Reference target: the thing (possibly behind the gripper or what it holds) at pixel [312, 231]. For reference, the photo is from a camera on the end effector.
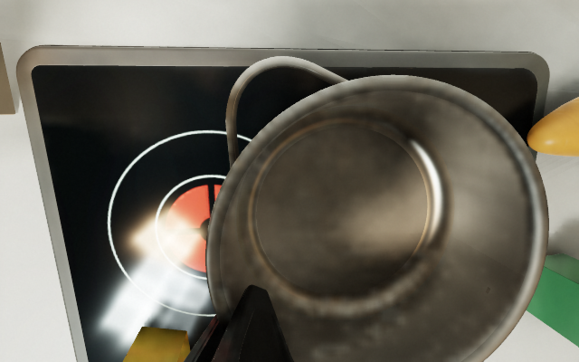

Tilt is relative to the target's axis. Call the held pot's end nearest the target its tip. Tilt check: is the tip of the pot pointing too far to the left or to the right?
right
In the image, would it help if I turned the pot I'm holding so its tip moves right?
No
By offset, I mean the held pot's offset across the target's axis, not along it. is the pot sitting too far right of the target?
yes
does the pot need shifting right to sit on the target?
no
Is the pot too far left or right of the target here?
right
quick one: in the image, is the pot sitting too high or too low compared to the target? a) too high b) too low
a
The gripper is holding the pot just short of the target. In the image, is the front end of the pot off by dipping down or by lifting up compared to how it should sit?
down
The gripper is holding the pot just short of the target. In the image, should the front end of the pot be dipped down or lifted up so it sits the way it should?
up
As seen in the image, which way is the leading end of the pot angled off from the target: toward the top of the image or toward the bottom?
bottom
